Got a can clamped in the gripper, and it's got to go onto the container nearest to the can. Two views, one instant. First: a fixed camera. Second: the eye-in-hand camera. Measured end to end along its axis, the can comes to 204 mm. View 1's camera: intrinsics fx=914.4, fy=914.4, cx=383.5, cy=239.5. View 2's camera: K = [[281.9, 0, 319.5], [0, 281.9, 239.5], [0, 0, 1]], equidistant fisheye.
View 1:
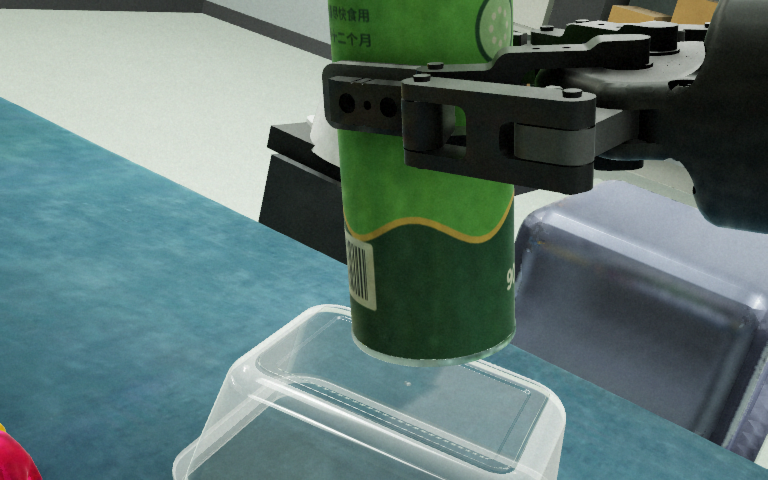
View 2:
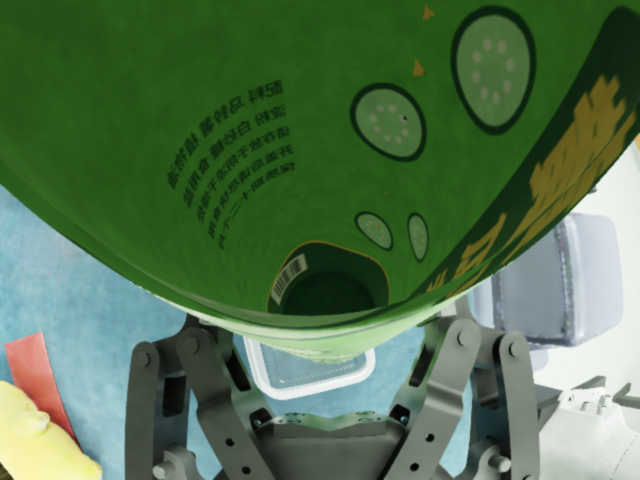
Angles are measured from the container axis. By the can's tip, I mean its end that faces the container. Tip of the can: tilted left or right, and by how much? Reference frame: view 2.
Right by 8°
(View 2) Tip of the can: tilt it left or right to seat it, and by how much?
Left by 8°
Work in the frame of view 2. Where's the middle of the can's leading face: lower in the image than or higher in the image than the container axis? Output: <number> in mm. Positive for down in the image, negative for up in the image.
-2
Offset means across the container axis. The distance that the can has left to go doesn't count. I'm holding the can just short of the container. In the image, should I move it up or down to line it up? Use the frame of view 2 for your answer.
down
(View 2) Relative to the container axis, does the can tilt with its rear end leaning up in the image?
yes
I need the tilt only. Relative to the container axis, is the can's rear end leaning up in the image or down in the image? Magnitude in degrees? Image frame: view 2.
14° up
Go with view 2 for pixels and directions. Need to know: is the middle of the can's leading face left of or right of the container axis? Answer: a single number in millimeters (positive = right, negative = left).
16
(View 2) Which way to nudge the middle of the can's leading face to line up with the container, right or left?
left
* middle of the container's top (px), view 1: (407, 379)
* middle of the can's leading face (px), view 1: (433, 328)
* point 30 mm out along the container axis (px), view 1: (426, 311)
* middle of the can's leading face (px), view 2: (329, 316)
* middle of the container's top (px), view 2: (305, 318)
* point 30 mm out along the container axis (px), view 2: (308, 322)
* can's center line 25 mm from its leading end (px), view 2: (329, 309)
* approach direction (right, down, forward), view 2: [-0.11, 0.20, 0.97]
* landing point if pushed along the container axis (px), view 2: (326, 315)
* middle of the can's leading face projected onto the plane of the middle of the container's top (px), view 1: (422, 365)
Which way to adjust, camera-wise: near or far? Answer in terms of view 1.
Near.
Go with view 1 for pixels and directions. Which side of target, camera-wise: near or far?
Far.
